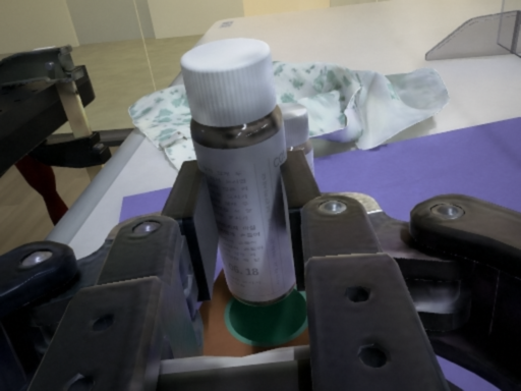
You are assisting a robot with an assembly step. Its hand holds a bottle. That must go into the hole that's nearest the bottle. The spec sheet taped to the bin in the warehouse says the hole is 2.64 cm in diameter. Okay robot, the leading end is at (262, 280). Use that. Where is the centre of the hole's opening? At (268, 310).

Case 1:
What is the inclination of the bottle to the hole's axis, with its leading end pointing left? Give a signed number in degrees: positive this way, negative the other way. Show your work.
Leading end at (262, 280)
50 mm back along its center line: (241, 155)
If it were straight, that would be at (243, 146)
The difference has a component of 2.6 px left
At about 3.66 px/mm, that's 2.6 / 3.66 = 0.7 mm
Its top leans asin(0.7 / 50) = 1° that way, so its leading end points right
Final answer: -1
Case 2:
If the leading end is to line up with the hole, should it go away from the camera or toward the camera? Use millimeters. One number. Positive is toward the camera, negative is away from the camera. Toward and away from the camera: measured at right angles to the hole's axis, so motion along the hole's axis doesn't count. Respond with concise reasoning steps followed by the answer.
Leading end at (262, 280), hole at (268, 310)
Gap along the axis ≈ 7.7 mm
Pushed straight in, it lands at (265, 297)
Its miss has a component of 13.5 px away from the camera
Scale that way ≈ 2.14 px/mm
Offset = 13.5 / 2.14 = 6.3 mm
Final answer: 6.3
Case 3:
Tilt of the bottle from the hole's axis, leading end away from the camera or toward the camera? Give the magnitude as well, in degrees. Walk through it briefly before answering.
Leading end at (262, 280)
50 mm back along its center line: (241, 155)
If it were straight, that would be at (243, 146)
The difference has a component of 7.9 px toward the camera
At about 1.51 px/mm, that's 7.9 / 1.51 = 5.2 mm
Its top leans asin(5.2 / 50) = 6° that way, so its leading end points away from the camera
Final answer: 6° away
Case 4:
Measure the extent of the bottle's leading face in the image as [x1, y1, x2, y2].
[228, 255, 297, 308]
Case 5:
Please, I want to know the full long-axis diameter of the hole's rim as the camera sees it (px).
79
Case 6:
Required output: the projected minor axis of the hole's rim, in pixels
59
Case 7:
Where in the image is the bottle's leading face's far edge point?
(259, 256)
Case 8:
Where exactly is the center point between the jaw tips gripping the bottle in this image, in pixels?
(247, 187)
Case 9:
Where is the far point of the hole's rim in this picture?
(264, 283)
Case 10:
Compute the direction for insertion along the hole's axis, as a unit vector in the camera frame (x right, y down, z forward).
[0.11, 0.85, 0.51]
